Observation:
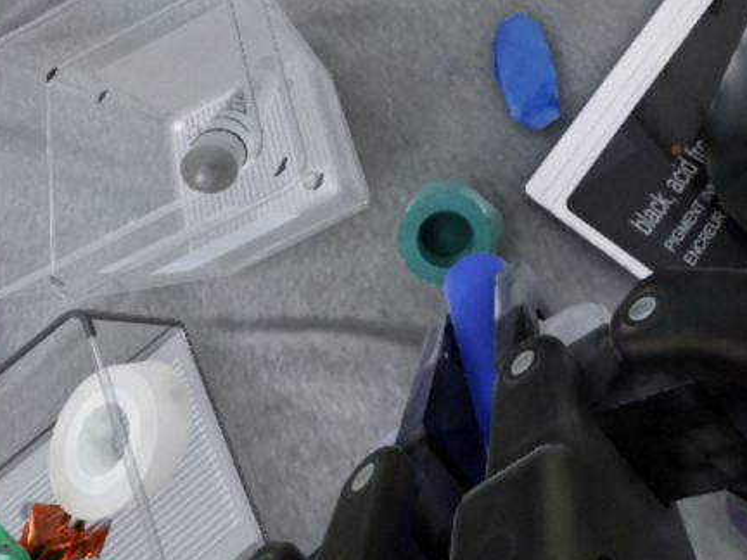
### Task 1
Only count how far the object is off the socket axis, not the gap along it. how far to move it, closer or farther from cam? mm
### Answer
closer, 1.7 mm
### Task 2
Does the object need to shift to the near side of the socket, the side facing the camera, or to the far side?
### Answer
near
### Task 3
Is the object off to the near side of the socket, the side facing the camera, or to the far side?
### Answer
far
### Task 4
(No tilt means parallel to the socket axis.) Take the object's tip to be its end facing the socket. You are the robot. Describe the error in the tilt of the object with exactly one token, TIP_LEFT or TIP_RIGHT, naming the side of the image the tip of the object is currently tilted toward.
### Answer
TIP_LEFT
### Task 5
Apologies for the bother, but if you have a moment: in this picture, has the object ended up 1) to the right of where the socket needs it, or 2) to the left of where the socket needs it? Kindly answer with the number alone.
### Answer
1
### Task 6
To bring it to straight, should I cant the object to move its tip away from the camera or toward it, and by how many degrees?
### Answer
Tip away from the camera, 23°
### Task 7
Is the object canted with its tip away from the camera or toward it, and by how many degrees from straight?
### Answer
Tip toward the camera, 23°
